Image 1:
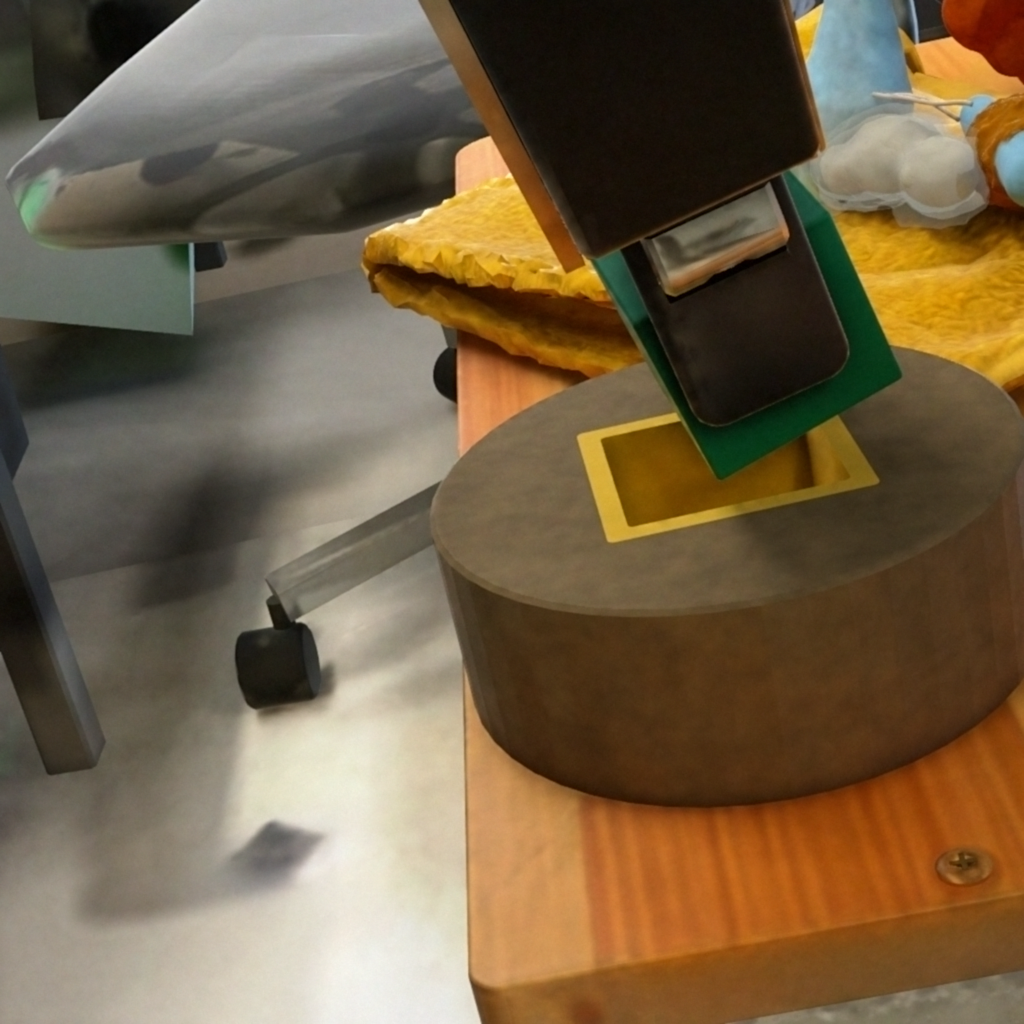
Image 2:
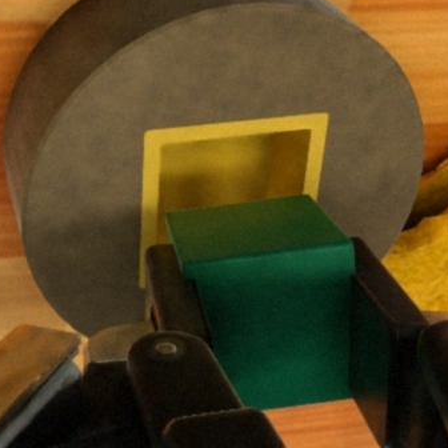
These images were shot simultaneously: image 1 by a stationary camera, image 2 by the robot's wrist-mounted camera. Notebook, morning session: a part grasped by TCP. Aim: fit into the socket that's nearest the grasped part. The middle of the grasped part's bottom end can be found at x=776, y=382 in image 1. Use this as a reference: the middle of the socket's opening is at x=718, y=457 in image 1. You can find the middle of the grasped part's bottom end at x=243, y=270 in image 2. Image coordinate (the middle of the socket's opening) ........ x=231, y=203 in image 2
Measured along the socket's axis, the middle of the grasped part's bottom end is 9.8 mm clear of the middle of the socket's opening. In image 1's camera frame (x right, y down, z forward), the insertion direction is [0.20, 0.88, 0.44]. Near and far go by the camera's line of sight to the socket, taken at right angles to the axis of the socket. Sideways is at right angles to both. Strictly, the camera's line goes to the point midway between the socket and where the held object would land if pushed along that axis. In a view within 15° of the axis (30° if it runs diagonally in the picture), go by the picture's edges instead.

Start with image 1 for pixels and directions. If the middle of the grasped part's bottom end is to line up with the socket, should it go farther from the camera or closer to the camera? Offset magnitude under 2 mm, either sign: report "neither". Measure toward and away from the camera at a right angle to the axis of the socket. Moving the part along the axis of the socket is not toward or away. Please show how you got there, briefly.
Image 1: leading end at x=776, y=382, socket at x=718, y=457
Image 2: leading end at x=243, y=270, socket at x=231, y=203
Let g be the gap along the axis, d the offset away from image 1's camera, and s the offset to the right in image 1
s ≈ 9.9 mm
In image 1 it looks 9.3 mm out along the axis: 0.9 g + 0.43 d - 0.01 s = 9.3
In image 2 it looks -5.2 mm across the axis (right is positive): 0.79 d - 0.62 s = -5.2
Solving: g = 9.9 mm, d = 1.2 mm
=> neither
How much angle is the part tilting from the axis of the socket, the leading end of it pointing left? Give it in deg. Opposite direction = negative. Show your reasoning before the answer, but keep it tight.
Leading end at x=776, y=382
10 mm back along its center line: x=750, y=330
If it were straight, that would be at x=766, y=318
The difference has a component of 18.3 px left
At about 7.14 px/mm, that's 18.3 / 7.14 = 2.6 mm
Its rear end leans asin(2.6 / 10) = 15° that way, so its leading end points right
=> -15
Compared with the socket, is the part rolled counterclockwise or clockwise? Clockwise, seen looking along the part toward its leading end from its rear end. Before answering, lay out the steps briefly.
Across its leading end, its midline runs from x=687, y=432 to x=865, y=331
Matched to the socket, that would run from x=685, y=428 to x=868, y=335
So it's rolled about 5° counterclockwise
=> counterclockwise
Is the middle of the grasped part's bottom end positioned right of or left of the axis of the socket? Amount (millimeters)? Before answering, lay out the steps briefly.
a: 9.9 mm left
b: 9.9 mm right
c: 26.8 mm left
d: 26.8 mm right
Leading end at x=776, y=382, socket at x=718, y=457
Gap along the axis ≈ 9.8 mm
Pushed straight in, it lands at x=785, y=443
Its miss has a component of 68.0 px right
Scale that way ≈ 6.88 px/mm
Offset = 68.0 / 6.88 = 9.9 mm
=> b
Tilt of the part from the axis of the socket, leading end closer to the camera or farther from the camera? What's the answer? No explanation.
farther
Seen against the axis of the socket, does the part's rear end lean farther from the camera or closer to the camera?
closer
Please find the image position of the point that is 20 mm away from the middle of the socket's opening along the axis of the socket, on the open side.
x=697, y=331
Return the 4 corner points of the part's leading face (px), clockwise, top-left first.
x=658, y=385, x=828, y=287, x=905, y=378, x=719, y=484
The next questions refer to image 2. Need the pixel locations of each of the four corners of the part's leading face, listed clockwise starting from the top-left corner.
x=164, y=211, x=309, y=192, x=319, y=327, x=179, y=345
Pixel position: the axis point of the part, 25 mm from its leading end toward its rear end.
x=270, y=322
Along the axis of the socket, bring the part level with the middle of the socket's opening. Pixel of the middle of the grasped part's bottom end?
x=227, y=242
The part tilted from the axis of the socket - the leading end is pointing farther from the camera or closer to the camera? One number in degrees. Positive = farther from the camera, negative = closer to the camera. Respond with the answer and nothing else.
19
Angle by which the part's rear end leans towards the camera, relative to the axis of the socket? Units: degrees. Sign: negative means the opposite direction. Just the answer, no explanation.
19
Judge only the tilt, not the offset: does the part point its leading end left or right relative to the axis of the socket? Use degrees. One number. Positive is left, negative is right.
-1
